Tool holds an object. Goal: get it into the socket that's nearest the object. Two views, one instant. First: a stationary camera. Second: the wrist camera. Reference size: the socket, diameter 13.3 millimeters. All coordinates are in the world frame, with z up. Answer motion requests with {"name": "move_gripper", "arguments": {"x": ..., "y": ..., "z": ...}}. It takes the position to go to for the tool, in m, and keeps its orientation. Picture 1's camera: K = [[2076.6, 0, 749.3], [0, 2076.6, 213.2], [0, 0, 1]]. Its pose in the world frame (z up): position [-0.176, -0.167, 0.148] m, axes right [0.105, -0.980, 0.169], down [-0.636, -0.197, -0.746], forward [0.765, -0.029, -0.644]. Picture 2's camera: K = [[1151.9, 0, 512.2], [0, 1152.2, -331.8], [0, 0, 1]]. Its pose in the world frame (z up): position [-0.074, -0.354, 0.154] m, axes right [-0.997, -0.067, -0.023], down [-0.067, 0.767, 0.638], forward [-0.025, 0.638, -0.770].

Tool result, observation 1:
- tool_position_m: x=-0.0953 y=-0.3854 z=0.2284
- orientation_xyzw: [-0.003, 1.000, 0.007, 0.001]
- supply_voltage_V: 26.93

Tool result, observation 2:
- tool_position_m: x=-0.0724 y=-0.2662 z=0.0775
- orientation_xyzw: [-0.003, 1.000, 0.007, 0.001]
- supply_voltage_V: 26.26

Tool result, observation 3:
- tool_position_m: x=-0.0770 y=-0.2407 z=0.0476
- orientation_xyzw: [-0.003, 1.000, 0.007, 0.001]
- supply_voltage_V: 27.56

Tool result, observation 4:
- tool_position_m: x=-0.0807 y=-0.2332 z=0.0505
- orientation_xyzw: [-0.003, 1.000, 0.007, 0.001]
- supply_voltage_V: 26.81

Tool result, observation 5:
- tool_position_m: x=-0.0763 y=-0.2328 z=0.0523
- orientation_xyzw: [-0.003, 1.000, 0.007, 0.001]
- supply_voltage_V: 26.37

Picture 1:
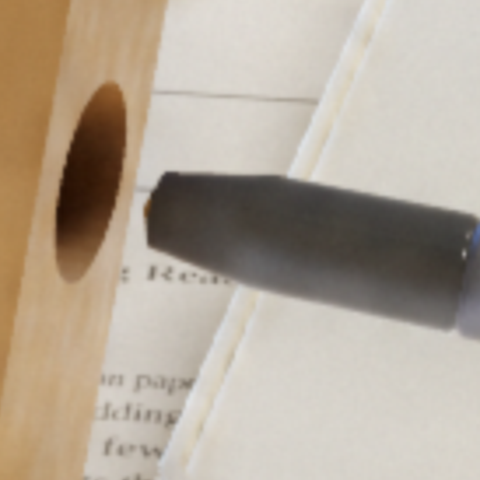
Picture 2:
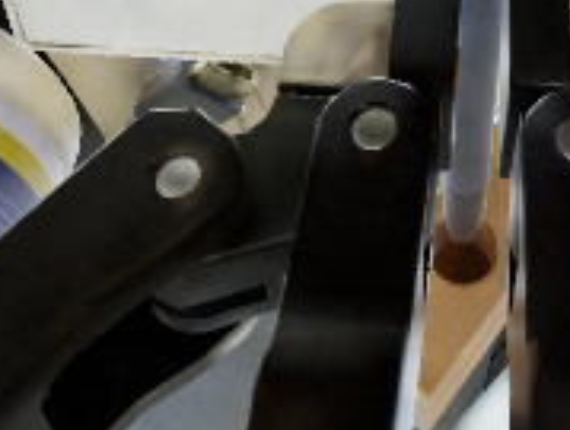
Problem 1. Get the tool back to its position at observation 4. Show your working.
Now at x=-0.0763 y=-0.2328 z=0.0523
Move by x=-0.0044 y=-0.0004 z=-0.0018
x: -0.0763 - 0.0044 = -0.0807
y: -0.2328 - 0.0004 = -0.2332
z: 0.0523 - 0.0018 = 0.0505
So: {"name": "move_gripper", "arguments": {"x": -0.0807, "y": -0.2332, "z": 0.0505}}
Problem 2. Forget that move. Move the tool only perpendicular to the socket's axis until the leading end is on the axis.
{"name": "move_gripper", "arguments": {"x": -0.0766, "y": -0.2328, "z": 0.0539}}
